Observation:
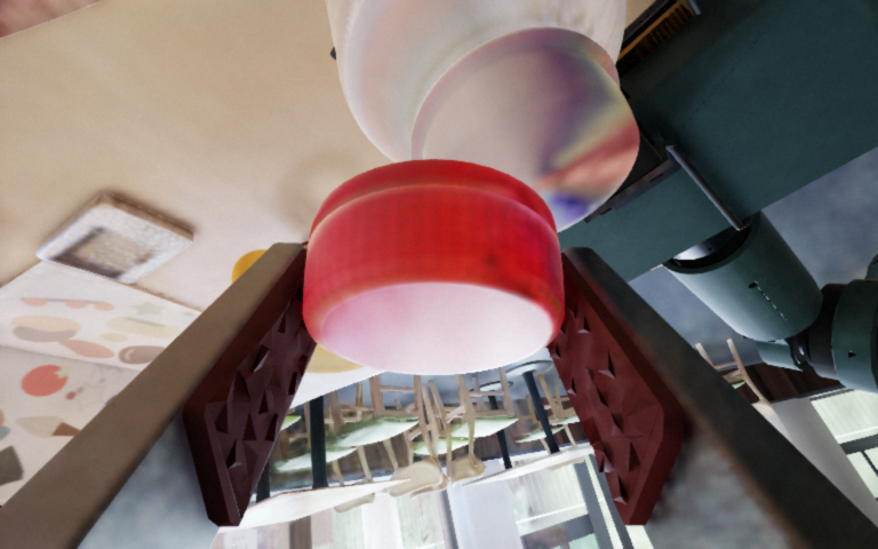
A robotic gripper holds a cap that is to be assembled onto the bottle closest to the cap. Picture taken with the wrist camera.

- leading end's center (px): [434, 246]
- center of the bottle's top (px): [536, 185]
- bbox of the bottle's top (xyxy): [435, 92, 640, 247]
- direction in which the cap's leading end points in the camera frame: [-0.01, -0.85, 0.52]
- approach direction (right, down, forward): [-0.21, -0.84, 0.50]
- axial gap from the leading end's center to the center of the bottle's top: 5 mm
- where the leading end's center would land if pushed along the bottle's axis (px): [428, 224]
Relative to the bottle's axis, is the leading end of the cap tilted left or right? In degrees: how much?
right, 11 deg
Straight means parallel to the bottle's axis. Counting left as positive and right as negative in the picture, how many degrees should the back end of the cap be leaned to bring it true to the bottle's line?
-11°
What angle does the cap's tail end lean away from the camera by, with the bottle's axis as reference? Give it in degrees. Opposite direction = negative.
-4
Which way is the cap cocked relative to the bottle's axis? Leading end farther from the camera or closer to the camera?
farther
